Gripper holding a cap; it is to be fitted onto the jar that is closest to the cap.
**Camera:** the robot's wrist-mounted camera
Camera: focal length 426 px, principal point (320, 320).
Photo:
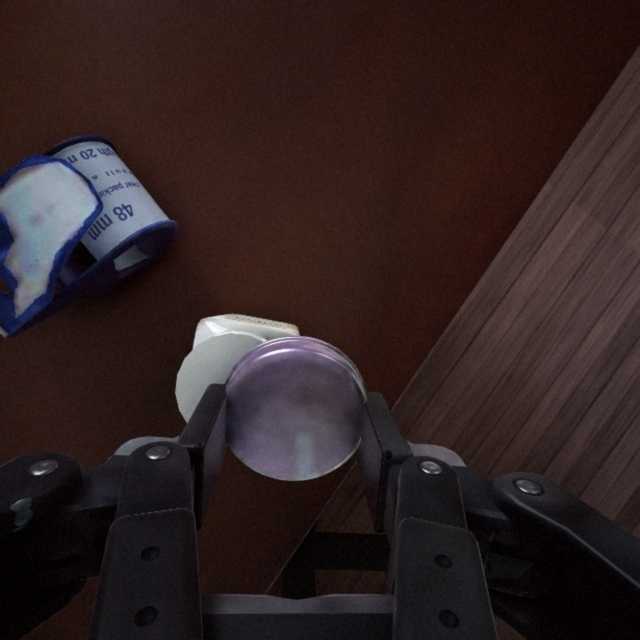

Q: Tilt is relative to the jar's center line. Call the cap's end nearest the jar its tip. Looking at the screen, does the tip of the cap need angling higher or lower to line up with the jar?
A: Lower
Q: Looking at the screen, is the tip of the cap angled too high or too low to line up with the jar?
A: Too high
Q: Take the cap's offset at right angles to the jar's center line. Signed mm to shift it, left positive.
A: 21.0 mm
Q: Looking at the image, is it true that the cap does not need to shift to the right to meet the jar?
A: Yes
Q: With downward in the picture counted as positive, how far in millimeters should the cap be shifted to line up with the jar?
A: -1.5 mm
